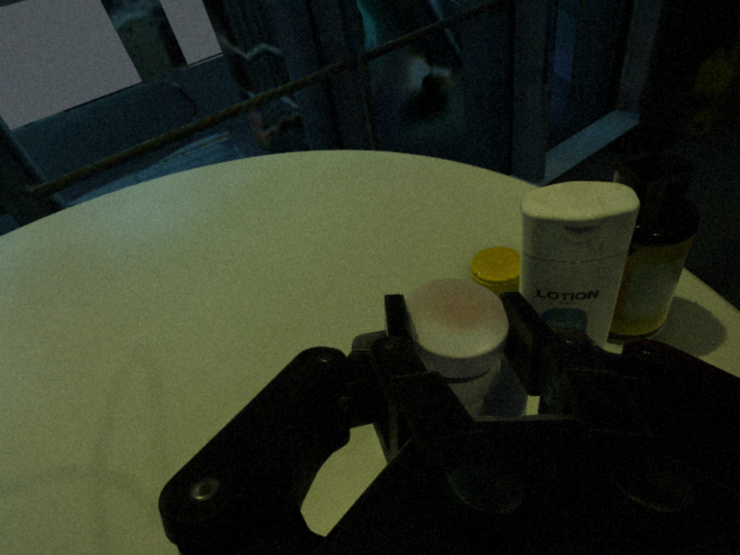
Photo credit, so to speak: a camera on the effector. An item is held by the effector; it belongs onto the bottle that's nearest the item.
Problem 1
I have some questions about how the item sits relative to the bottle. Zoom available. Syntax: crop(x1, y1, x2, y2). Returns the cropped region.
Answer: crop(390, 270, 540, 420)
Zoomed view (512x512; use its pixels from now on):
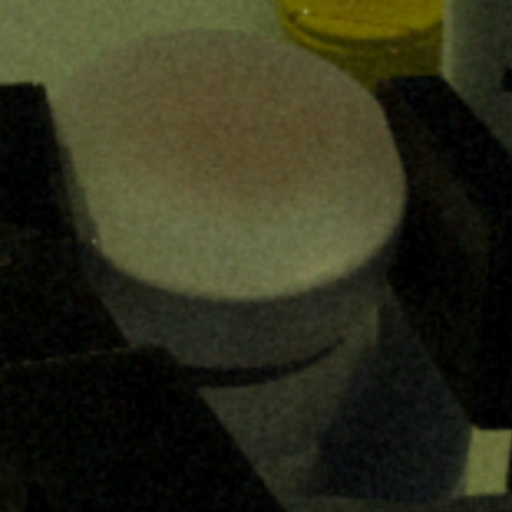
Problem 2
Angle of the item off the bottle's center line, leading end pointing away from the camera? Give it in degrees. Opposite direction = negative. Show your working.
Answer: If it were straight, the item would be seen about 41° from end-on
It's seen about 40° from end-on
Its top leans 41 - 40 = 1° towards the camera, so its leading end points away from the camera
Answer: 1
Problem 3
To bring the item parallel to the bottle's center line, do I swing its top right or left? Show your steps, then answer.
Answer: Leading end at (211, 222)
10 mm back along its center line: (219, 163)
If it were straight, that would be at (204, 162)
The difference has a component of 15.1 px right
At about 9.38 px/mm, that's 15.1 / 9.38 = 1.6 mm
Its top leans asin(1.6 / 10) = 9° that way, so its leading end points left
Answer: Left
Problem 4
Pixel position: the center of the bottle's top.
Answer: (219, 261)
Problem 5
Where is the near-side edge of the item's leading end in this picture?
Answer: (228, 372)
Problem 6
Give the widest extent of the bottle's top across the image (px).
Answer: 305 px
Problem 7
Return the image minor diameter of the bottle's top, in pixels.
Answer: 234 px
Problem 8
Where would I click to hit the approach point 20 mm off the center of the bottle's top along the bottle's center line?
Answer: (206, 142)
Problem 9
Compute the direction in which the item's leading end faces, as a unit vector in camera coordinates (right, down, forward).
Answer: [0.04, 0.74, 0.68]
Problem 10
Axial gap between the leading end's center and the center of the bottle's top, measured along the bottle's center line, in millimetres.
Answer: 6.8 mm
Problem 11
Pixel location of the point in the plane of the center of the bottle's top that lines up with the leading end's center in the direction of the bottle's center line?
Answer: (216, 261)
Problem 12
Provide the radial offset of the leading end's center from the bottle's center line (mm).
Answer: 0.4 mm
